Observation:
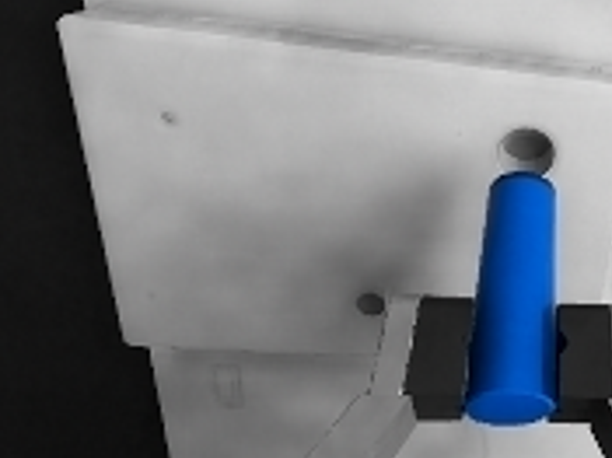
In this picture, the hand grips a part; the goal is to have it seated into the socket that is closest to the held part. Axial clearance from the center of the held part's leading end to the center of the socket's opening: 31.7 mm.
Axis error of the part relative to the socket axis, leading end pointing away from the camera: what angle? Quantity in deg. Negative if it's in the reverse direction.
-21
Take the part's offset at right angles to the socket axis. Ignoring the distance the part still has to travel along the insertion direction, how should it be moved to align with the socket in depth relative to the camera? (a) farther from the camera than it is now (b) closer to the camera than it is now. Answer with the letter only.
a
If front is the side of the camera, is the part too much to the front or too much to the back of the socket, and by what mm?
Too much to the front, 5 mm.
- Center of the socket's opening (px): [525, 154]
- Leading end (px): [522, 192]
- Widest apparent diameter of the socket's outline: 58 px
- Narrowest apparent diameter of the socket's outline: 52 px
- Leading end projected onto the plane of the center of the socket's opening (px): [525, 139]
